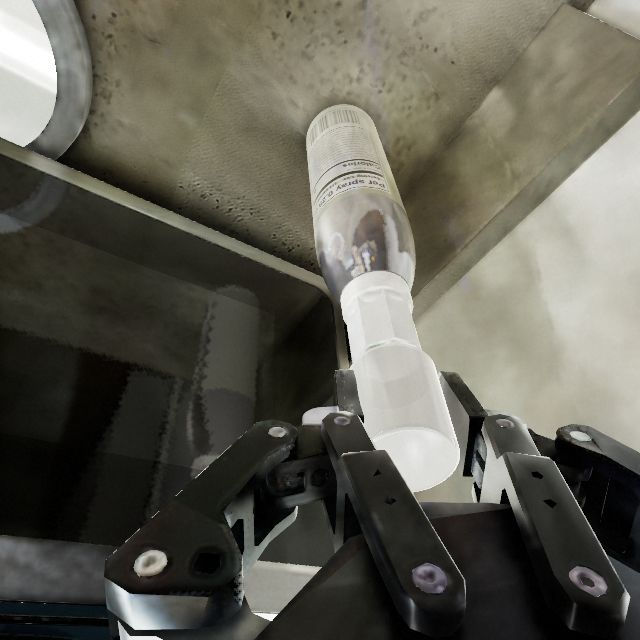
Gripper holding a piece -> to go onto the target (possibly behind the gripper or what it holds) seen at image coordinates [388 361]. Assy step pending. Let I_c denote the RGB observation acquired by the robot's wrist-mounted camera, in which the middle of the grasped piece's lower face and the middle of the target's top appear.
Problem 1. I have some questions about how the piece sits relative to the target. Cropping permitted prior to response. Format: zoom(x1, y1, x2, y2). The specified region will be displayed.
zoom(320, 310, 530, 520)
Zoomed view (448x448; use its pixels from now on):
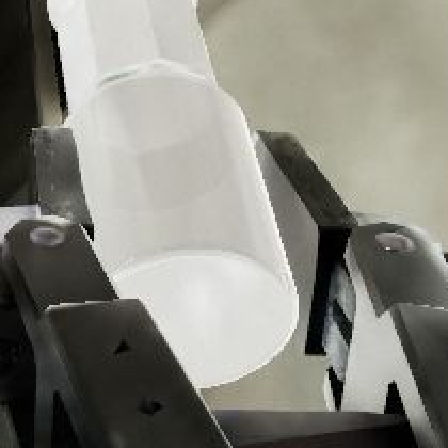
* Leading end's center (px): (152, 147)
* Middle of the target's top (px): (146, 109)
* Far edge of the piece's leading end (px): (166, 213)
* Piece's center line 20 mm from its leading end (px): (168, 225)
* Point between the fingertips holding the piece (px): (155, 179)
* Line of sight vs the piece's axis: 42°
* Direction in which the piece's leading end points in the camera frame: [0.00, -0.55, 0.83]
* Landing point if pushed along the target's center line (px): (145, 114)
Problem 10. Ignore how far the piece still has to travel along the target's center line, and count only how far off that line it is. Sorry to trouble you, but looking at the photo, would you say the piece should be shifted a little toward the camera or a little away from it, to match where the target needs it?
toward
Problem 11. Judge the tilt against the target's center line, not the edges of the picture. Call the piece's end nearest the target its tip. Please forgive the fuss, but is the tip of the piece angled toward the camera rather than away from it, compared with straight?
No
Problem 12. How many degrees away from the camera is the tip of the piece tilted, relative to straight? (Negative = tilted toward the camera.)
13°
